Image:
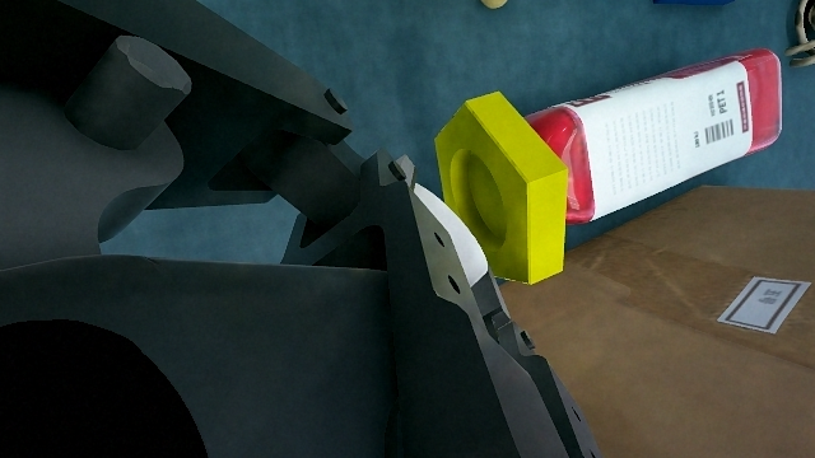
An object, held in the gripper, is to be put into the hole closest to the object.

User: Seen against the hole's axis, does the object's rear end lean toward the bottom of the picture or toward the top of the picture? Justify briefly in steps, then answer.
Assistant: Leading end at [441, 228]
10 mm back along its center line: [420, 248]
If it were straight, that would be at [415, 238]
The difference has a component of 10.7 px toward the bottom of the picture
At about 2.98 px/mm, that's 10.7 / 2.98 = 3.6 mm
Its rear end leans asin(3.6 / 10) = 21° that way, so its leading end points toward the top of the picture
So: Down

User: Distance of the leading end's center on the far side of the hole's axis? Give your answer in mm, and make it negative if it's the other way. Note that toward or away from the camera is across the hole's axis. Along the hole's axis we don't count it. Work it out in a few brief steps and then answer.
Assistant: Leading end at [441, 228], hole at [474, 201]
Gap along the axis ≈ 20.6 mm
Pushed straight in, it lands at [494, 209]
Its miss has a component of 15.3 px to the near side
Scale that way ≈ 1.17 px/mm
Offset = 15.3 / 1.17 = 13.1 mm
So: -13.1

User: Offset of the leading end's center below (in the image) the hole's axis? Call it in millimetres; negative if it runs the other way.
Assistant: 5.3
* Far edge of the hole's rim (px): [457, 208]
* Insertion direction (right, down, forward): [0.92, -0.34, 0.19]
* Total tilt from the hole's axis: 21 degrees
